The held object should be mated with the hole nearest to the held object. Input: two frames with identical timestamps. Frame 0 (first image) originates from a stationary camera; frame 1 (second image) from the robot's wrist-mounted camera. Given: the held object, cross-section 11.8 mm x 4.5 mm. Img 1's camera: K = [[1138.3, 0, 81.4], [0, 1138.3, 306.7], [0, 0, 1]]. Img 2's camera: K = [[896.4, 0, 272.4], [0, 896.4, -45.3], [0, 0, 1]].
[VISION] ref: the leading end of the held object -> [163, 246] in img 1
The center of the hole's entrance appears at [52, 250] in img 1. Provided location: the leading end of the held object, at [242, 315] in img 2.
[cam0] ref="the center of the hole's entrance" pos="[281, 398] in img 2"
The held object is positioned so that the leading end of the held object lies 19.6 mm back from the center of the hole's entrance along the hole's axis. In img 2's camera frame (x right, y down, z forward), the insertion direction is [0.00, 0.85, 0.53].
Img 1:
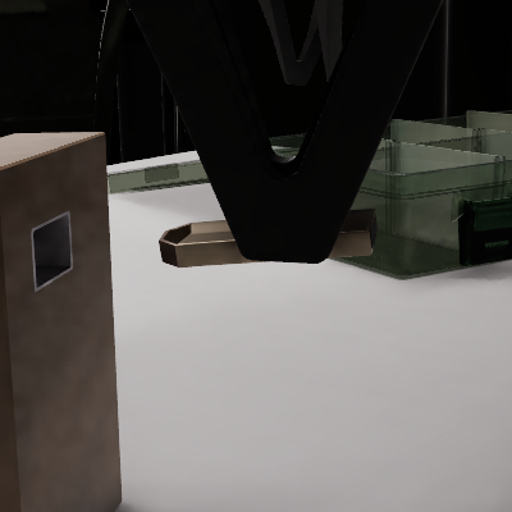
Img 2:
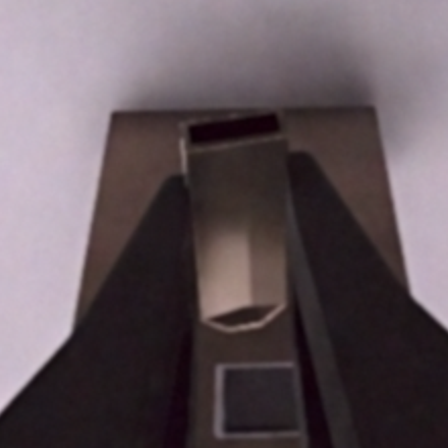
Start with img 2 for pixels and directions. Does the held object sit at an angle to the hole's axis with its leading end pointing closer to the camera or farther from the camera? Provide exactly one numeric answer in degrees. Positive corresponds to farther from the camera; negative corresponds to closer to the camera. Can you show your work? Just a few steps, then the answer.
If it were straight, the held object would be seen about 36° from end-on
It's seen about 31° from end-on
Its rear end leans 36 - 31 = 5° closer to the camera, so its leading end points farther from the camera
Answer: 5
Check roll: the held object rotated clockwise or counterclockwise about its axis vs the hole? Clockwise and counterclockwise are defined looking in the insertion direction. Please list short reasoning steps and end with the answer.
Across its leading end, its midline runs from [215, 320] to [269, 310]
Matched to the hole, that would run from [215, 315] to [269, 314]
So it's rolled about 9° counterclockwise
Answer: counterclockwise
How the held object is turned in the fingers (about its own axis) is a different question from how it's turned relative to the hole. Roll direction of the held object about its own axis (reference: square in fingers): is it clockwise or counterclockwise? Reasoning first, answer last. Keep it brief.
Across its leading end, its midline runs from [215, 320] to [269, 310]
Square in the fingers, that would run from [215, 316] to [269, 313]
So it's rolled about 8° counterclockwise
Answer: counterclockwise
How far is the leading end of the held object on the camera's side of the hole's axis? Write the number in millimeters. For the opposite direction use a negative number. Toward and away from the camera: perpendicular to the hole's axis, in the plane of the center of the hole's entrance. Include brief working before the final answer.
Img 2: leading end at [242, 315], hole at [281, 398]
Img 1: leading end at [163, 246], hole at [52, 250]
Let g be the gap along the axis, d the offset away from img 2's camera, and s the offset to the right in img 2
s ≈ -5.4 mm
In img 2 it looks 10.1 mm out along the axis: 0.53 g + 0.85 d + 0.03 s = 10.1
In img 1 it looks 20.2 mm out along the axis: 0.93 g + 0.07 d - 0.36 s = 20.2
Solving: g = 19.6 mm, d = -0.2 mm
Answer: 0.2
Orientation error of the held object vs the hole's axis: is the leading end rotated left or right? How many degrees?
right, 1°
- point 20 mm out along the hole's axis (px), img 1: [157, 252]
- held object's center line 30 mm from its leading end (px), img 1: [329, 234]
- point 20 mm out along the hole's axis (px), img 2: [282, 312]
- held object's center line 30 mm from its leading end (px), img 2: [236, 171]
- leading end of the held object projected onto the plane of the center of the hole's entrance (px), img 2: [244, 399]
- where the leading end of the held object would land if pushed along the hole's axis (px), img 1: [63, 244]
